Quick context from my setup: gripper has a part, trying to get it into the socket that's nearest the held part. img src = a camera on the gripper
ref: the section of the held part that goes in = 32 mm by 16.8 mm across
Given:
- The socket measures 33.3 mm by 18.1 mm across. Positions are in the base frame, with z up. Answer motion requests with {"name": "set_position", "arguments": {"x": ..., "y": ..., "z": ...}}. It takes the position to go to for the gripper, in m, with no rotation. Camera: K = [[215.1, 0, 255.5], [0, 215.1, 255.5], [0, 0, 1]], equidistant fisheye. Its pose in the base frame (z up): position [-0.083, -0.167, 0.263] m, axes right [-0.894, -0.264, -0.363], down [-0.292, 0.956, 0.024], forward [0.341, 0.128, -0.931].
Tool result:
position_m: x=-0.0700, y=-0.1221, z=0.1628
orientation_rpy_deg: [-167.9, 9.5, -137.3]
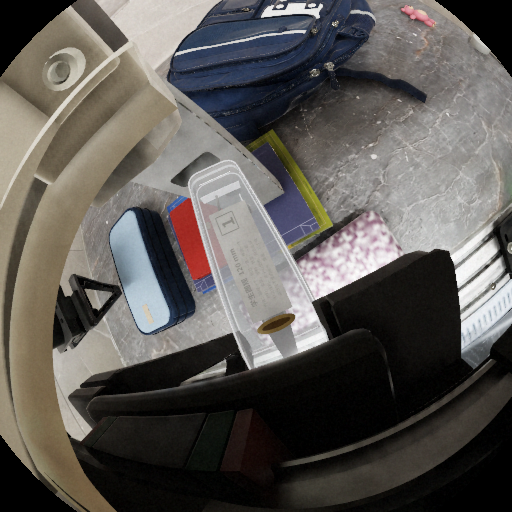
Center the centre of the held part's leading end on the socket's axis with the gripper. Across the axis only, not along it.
{"name": "set_position", "arguments": {"x": -0.0614, "y": -0.1141, "z": 0.1590}}

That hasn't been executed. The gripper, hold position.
{"name": "set_position", "arguments": {"x": -0.0700, "y": -0.1221, "z": 0.1628}}

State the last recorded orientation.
[-167.9, 9.5, -137.3]
